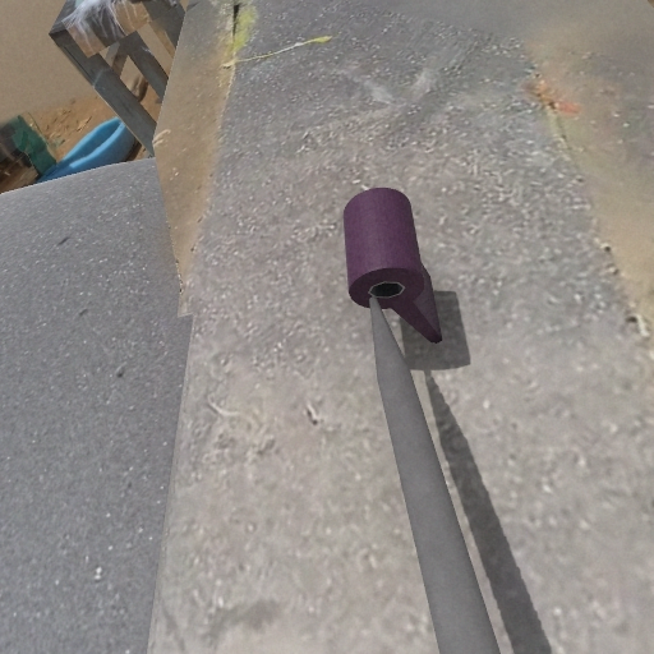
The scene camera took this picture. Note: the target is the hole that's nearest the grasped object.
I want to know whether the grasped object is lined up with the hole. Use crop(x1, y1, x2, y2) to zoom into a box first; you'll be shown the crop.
crop(280, 240, 430, 390)
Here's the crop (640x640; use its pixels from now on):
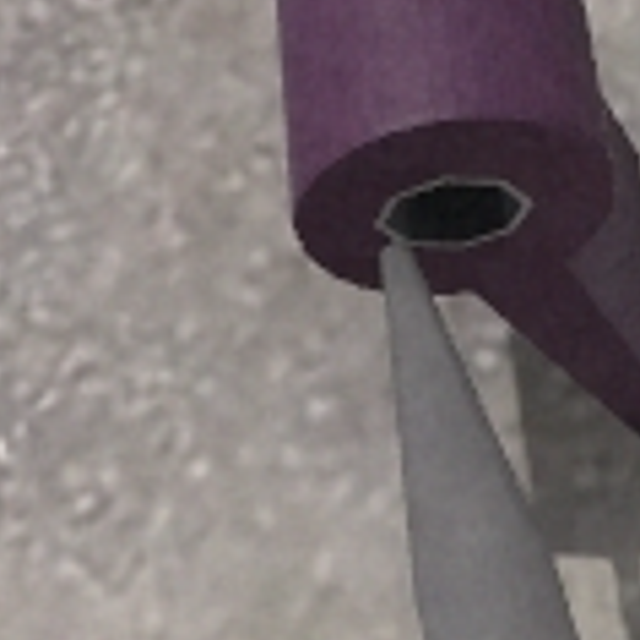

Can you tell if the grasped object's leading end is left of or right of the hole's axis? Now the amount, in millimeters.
Left, 3.9 mm

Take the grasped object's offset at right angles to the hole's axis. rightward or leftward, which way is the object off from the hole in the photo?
leftward

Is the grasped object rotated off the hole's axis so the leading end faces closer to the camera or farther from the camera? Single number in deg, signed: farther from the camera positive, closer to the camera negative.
+10

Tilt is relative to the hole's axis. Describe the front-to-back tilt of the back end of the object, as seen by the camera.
Leaning toward the camera

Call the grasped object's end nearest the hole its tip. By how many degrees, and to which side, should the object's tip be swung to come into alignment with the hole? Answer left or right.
7 degrees, right

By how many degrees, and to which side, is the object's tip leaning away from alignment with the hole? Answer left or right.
7 degrees, left

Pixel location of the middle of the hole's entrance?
[453, 214]

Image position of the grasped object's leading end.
[395, 252]

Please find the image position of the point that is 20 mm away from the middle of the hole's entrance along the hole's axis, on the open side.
[489, 501]

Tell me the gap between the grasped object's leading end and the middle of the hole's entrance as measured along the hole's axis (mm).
1.4 mm

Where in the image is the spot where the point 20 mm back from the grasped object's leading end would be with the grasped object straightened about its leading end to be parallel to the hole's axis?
[425, 539]

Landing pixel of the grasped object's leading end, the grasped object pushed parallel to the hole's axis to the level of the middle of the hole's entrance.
[393, 233]
